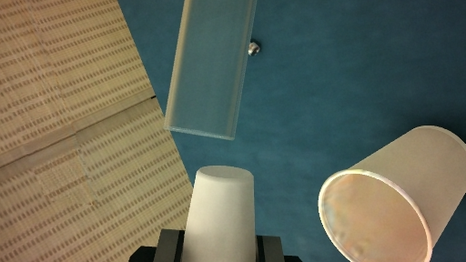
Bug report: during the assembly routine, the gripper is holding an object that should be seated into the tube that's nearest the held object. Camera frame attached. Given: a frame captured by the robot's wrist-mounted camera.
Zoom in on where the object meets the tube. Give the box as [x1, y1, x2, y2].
[110, 22, 350, 262]
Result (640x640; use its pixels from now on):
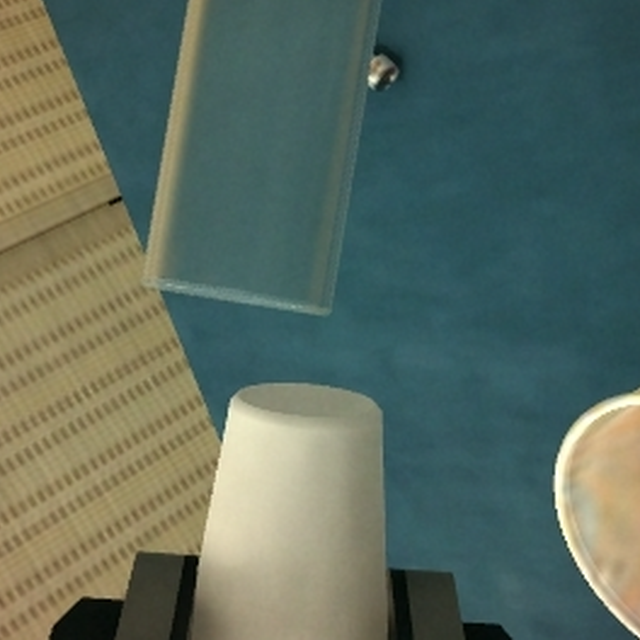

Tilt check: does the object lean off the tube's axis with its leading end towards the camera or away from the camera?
Towards

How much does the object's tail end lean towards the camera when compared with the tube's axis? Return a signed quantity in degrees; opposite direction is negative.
-10

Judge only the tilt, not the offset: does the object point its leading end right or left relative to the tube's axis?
Left

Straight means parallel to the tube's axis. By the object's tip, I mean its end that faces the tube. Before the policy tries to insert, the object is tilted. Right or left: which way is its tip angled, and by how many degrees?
Left, 5 degrees
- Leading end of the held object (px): (306, 399)
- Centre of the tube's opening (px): (235, 301)
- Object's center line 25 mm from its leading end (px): (287, 636)
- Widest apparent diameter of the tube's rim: 170 px
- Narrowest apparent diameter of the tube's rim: 1 px
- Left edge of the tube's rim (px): (151, 287)
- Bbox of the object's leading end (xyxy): [230, 381, 382, 419]
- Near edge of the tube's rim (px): (233, 300)
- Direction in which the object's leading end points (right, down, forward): [0.08, -0.98, -0.16]
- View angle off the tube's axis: 90 deg
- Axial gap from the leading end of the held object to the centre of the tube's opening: 8.5 mm
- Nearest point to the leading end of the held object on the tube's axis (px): (223, 378)
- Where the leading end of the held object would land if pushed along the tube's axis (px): (320, 315)
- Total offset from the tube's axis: 16.9 mm
